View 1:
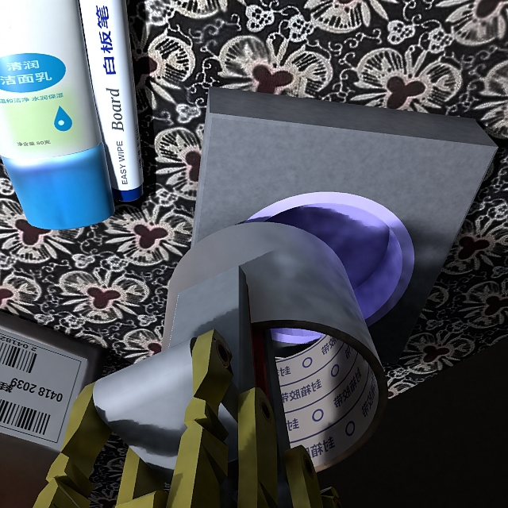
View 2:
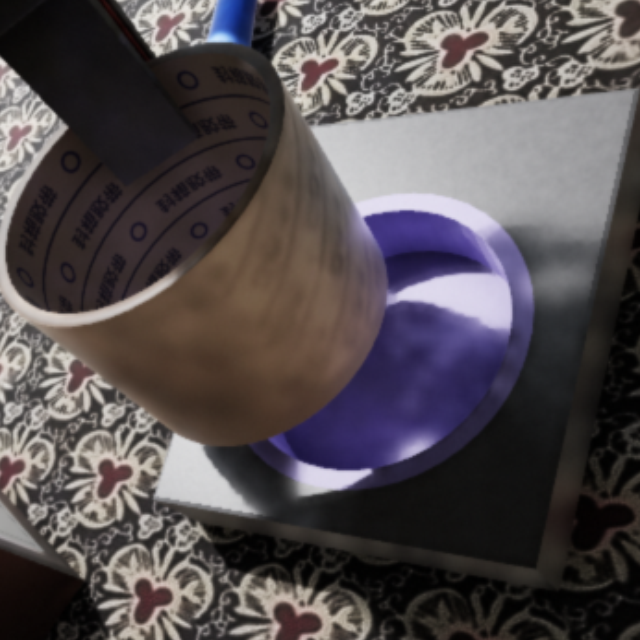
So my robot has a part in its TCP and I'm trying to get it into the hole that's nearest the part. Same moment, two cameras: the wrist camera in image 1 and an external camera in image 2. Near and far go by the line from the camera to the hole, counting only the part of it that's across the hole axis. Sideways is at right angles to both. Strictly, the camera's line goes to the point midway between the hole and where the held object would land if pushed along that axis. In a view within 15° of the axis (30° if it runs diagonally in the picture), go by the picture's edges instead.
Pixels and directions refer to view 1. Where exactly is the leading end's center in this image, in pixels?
[259, 300]

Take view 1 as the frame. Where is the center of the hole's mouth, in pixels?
[315, 276]

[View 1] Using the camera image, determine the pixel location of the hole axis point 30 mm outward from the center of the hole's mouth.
[327, 322]

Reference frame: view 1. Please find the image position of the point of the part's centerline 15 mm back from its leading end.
[262, 322]

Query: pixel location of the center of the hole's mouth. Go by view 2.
[365, 336]

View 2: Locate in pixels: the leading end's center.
[256, 321]

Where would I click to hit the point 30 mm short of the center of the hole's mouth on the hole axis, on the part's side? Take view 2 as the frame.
[320, 284]

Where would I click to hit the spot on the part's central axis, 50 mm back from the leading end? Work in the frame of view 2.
[156, 209]

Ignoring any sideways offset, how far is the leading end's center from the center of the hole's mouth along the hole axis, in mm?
15 mm

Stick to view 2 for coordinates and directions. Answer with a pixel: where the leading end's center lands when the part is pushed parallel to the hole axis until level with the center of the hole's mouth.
[281, 344]

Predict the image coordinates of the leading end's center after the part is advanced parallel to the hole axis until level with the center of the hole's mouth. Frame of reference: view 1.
[256, 277]

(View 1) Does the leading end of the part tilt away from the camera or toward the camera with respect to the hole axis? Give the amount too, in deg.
away, 5°

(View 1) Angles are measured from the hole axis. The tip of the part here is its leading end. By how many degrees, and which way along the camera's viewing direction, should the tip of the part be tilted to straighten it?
5° toward the camera

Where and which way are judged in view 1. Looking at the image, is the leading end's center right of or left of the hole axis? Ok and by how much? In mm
left, 26 mm

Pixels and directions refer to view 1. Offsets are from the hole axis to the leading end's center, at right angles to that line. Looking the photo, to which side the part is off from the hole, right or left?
Left

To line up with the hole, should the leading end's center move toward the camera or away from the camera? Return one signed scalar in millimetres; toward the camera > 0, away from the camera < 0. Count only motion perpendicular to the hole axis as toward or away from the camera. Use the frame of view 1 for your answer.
-5

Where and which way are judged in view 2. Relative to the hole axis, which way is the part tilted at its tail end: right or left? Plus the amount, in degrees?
right, 3°

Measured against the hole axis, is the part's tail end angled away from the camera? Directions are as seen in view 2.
yes

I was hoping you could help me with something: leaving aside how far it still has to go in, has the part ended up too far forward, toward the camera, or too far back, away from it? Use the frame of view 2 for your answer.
back

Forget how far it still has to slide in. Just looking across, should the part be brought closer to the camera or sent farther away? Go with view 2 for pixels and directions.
closer

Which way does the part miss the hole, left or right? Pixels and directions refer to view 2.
left

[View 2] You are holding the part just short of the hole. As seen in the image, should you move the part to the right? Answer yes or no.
Yes
